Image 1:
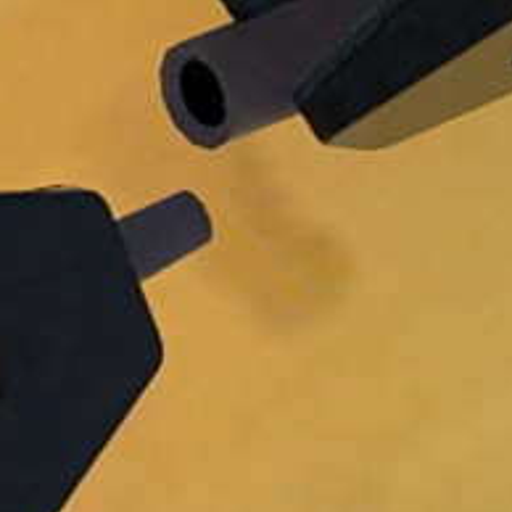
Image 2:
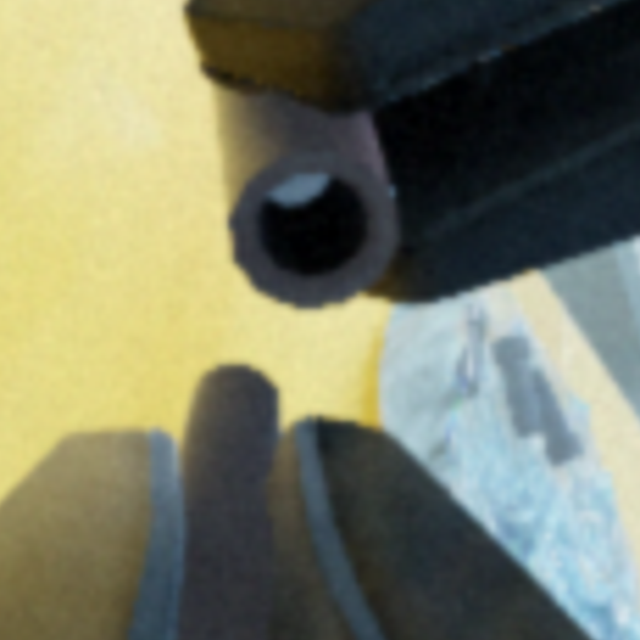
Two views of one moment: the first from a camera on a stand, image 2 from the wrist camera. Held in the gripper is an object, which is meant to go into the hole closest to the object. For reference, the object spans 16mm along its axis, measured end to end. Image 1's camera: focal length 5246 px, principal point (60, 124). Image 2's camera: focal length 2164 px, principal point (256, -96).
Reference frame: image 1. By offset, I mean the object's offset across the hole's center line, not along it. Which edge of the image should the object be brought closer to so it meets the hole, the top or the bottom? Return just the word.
top
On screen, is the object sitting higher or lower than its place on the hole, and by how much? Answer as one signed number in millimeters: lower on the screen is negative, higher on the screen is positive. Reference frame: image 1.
-8.3 mm
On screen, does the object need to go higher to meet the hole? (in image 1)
Yes
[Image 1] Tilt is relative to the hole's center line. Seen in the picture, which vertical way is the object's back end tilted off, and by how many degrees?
Down, 5°
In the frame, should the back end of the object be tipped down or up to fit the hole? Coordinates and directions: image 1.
up
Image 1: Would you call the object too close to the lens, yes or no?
No
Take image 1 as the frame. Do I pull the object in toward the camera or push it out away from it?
Pull it in toward the camera, 4.2 mm.
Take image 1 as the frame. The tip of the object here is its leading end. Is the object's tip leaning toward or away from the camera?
It's leaning toward the camera.
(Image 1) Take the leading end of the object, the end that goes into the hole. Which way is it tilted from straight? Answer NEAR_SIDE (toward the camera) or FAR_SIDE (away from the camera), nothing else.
NEAR_SIDE
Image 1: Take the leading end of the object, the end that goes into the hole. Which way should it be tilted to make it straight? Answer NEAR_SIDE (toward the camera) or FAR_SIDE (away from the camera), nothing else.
FAR_SIDE
